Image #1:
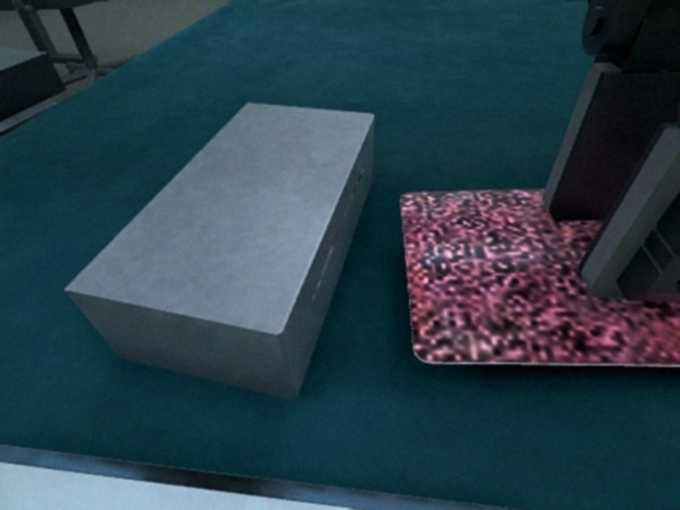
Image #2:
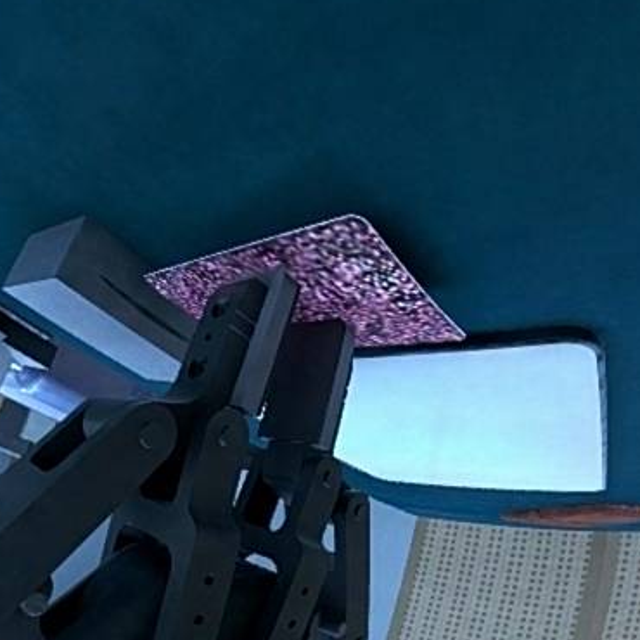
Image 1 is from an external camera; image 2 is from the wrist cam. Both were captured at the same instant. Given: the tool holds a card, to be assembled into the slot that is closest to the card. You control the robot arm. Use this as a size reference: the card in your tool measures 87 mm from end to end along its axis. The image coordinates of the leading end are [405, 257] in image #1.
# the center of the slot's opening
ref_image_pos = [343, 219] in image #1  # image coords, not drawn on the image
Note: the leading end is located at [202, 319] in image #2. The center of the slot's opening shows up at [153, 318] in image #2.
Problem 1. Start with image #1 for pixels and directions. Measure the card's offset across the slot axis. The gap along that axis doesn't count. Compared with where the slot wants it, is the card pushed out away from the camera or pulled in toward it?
Pulled in
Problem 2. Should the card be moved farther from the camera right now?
Yes
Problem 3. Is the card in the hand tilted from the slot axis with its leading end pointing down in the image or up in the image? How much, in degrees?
10° down
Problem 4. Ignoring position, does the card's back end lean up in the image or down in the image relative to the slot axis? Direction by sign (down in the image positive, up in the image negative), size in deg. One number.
-10
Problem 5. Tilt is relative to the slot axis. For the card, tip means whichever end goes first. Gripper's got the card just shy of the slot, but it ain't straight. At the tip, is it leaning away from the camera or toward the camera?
Toward
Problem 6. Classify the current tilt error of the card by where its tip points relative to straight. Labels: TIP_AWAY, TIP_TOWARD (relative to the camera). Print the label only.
TIP_TOWARD
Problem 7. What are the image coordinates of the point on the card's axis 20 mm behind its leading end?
[488, 256]
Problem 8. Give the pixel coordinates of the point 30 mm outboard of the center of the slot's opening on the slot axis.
[458, 236]
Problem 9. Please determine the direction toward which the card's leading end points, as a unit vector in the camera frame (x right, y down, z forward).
[-1.00, 0.01, 0.09]
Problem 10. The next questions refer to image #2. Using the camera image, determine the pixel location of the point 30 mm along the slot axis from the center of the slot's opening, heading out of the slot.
[213, 316]
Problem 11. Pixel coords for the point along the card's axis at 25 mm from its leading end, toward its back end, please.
[248, 313]
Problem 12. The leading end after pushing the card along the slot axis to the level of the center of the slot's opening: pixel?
[169, 320]
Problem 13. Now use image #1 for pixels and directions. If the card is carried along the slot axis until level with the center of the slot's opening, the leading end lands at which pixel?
[336, 246]
